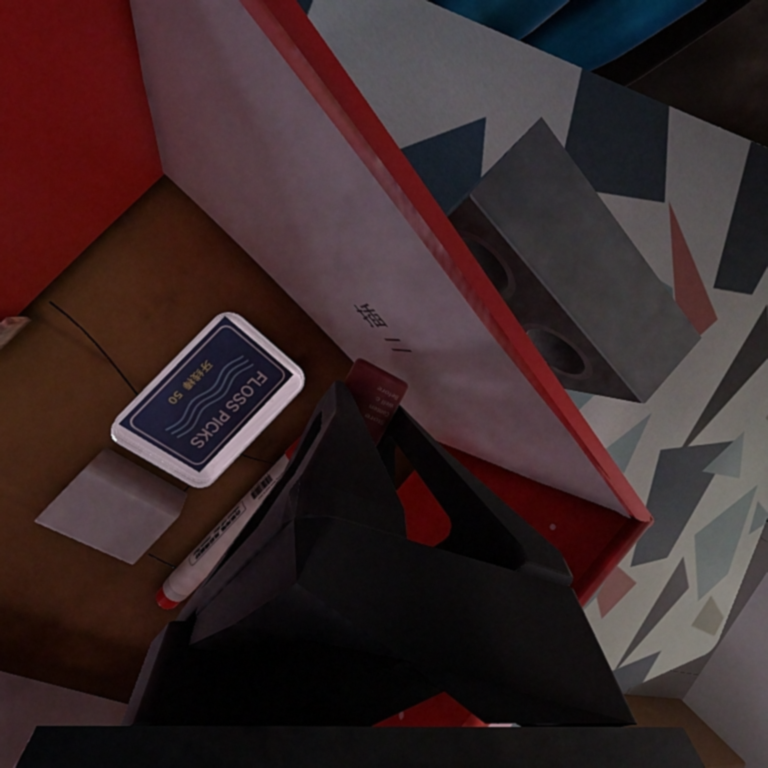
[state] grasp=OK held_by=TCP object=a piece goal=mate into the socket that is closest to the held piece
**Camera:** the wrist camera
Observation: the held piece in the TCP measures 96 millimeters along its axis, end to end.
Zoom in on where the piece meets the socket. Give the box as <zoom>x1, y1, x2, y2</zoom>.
<zoom>300, 220, 550, 470</zoom>
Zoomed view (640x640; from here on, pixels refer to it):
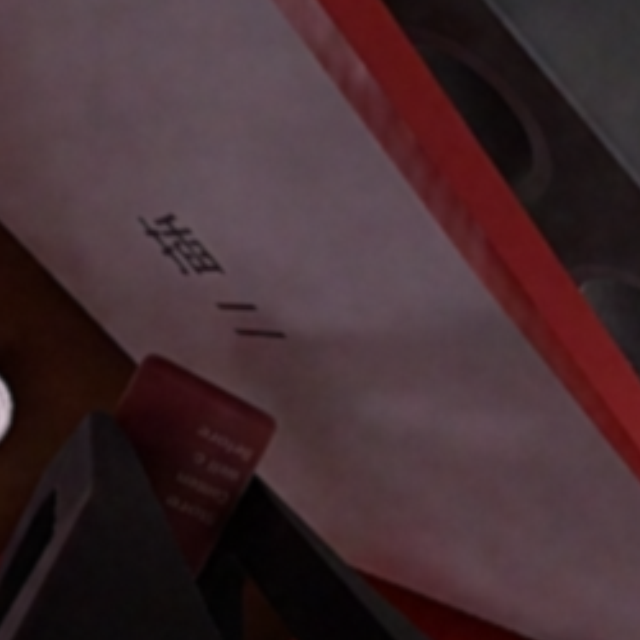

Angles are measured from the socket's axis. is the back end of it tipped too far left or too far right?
right

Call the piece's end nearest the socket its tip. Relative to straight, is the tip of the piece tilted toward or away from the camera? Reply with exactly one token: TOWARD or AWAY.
TOWARD

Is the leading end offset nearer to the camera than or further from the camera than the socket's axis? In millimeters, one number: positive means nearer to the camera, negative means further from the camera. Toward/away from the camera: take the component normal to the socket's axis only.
0

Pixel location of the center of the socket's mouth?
(458, 119)

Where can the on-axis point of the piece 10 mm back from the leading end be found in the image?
(183, 443)

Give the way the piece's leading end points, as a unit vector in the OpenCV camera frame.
[0.48, -0.88, -0.05]

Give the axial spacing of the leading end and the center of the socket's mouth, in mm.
54

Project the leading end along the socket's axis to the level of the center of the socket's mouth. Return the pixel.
(457, 120)
